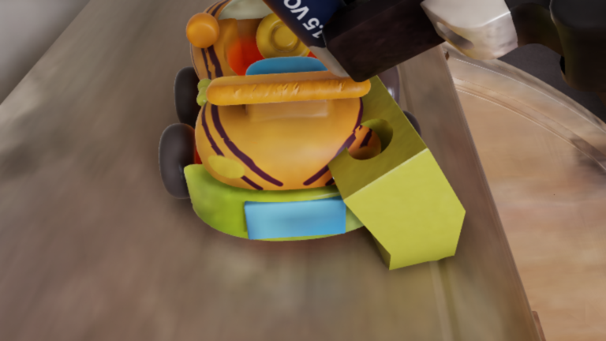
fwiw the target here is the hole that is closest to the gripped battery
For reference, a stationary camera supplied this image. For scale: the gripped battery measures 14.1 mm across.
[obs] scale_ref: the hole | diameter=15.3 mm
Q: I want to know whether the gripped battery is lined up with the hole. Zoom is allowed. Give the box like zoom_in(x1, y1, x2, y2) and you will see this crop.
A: zoom_in(240, 0, 530, 290)
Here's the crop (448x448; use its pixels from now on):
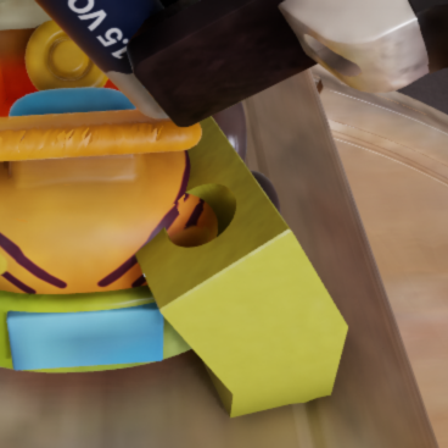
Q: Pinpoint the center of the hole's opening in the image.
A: x=199, y=214
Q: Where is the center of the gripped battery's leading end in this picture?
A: x=171, y=86
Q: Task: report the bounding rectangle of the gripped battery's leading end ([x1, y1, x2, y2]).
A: [136, 52, 208, 122]
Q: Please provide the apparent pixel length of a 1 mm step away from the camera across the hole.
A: 3.6
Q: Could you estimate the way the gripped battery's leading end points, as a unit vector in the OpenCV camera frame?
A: [0.47, 0.29, 0.83]
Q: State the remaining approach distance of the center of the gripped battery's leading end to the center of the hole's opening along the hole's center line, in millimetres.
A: 23.6 mm
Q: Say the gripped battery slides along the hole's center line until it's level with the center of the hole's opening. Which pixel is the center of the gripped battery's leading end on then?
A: x=223, y=169
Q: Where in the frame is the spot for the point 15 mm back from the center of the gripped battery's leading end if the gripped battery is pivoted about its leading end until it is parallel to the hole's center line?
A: x=131, y=24
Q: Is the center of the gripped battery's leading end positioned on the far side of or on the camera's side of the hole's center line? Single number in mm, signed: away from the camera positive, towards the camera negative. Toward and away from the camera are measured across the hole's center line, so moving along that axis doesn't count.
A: 7.0
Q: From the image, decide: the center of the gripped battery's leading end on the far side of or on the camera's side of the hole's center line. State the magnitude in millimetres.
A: 7.0 mm to the far side
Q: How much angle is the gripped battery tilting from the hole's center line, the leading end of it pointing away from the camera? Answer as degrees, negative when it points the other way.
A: 17.0
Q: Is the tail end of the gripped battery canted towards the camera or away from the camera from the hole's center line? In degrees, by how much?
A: 17.0° towards
